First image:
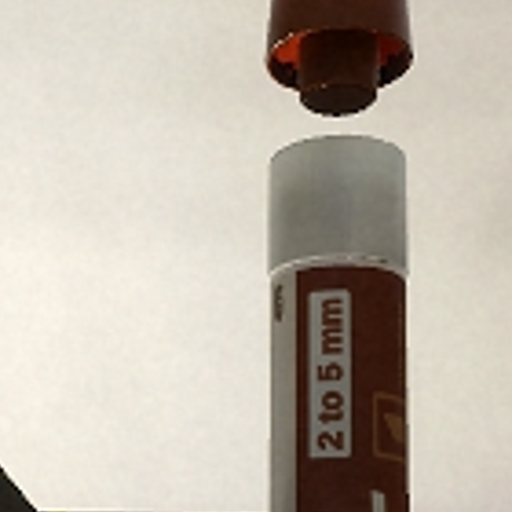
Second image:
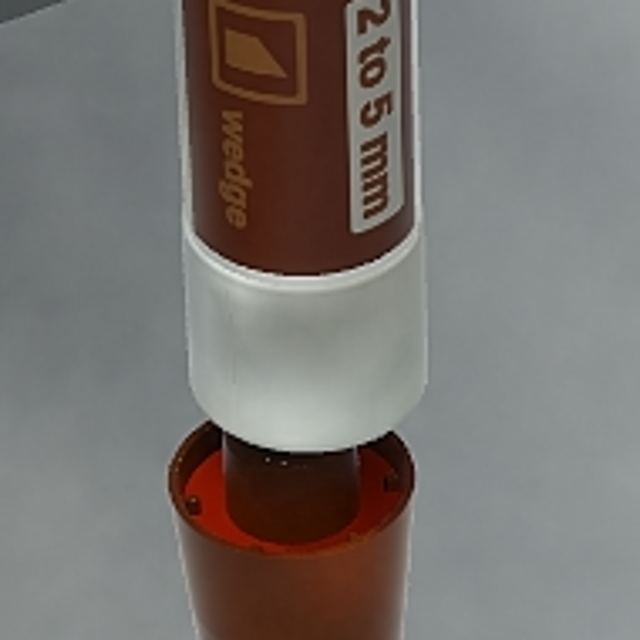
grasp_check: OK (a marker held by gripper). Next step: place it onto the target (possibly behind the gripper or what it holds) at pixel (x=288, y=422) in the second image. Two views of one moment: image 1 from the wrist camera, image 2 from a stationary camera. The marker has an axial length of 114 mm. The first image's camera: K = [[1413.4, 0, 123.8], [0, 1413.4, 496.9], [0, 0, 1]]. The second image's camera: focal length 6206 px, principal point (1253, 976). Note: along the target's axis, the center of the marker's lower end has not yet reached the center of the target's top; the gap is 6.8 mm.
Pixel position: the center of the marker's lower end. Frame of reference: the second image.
(308, 377)
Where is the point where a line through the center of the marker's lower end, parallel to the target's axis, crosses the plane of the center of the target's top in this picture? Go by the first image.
(337, 113)
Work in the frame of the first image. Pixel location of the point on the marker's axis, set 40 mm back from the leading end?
(338, 464)
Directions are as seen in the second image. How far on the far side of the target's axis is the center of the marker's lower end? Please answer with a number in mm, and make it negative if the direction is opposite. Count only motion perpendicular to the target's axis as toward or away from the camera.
-3
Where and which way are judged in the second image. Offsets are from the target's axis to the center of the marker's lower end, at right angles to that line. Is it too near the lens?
Yes
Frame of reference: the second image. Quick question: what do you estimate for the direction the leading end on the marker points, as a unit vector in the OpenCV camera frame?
[-0.08, 0.70, 0.71]
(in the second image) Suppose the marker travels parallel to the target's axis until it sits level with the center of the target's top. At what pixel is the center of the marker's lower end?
(312, 446)
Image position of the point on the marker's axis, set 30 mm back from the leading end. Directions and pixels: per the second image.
(297, 59)
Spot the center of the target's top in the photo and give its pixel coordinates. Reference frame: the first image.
(338, 101)
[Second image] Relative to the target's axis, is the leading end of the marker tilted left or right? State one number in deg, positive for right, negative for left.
-1
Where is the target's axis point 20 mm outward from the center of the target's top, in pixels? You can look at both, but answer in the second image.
(276, 216)
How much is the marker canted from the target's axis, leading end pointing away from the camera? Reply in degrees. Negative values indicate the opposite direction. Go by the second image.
1
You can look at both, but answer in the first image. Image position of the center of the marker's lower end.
(337, 162)
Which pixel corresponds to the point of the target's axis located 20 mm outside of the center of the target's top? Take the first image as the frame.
(337, 249)
